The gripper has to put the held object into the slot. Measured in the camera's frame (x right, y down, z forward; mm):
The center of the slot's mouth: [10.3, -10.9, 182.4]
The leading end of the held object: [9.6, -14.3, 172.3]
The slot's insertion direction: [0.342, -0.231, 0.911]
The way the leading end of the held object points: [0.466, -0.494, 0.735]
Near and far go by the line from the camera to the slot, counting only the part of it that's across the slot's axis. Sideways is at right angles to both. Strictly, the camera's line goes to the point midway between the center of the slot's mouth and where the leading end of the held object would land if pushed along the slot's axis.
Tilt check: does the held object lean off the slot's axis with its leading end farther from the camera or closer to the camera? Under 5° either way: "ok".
closer
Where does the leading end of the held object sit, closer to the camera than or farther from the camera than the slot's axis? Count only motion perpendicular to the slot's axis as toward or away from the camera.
closer
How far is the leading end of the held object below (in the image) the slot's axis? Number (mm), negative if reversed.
-3.6
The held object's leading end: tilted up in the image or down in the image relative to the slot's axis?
up
